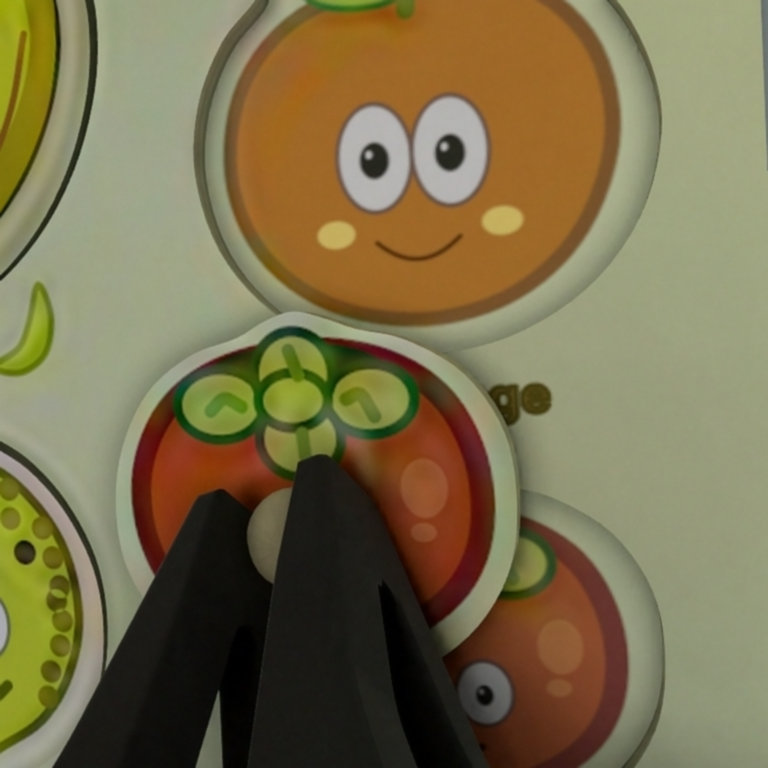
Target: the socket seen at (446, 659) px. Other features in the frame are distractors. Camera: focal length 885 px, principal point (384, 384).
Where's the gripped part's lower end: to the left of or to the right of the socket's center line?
left

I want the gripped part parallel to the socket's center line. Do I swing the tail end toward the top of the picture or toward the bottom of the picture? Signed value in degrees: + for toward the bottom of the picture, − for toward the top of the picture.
-1

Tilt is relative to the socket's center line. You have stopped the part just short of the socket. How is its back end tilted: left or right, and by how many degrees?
Left, 2°

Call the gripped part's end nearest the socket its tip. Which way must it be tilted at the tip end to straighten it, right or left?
left

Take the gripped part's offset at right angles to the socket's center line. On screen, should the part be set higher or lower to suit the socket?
lower

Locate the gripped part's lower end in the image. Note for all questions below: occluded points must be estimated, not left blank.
(313, 497)

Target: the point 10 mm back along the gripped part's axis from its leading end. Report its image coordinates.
(285, 514)

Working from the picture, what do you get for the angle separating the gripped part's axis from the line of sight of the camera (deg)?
22

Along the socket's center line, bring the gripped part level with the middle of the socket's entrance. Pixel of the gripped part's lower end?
(318, 494)

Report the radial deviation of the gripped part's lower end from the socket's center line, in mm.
27
